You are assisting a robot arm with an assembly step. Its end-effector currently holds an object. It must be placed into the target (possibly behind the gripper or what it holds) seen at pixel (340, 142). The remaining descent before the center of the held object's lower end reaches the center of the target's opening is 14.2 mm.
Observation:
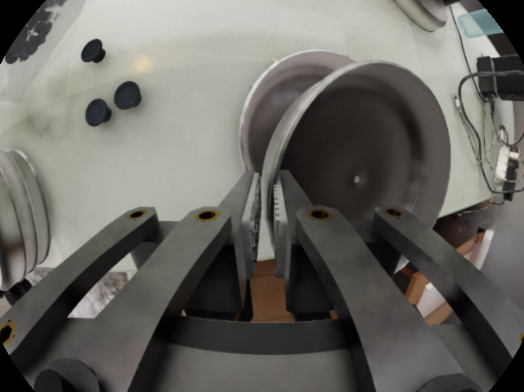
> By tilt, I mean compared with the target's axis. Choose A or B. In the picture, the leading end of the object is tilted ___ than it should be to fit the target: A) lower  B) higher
B
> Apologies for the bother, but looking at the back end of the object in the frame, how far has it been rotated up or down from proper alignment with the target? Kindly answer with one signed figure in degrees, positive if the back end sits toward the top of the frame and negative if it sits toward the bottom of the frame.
-6°
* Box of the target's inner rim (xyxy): [243, 52, 401, 233]
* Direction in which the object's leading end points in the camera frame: [-0.22, -0.36, 0.91]
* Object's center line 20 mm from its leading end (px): (373, 186)
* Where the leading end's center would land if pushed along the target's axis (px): (345, 176)
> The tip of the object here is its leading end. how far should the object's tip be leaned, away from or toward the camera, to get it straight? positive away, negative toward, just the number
+2°
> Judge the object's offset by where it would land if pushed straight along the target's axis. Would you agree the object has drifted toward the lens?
No
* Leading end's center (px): (355, 178)
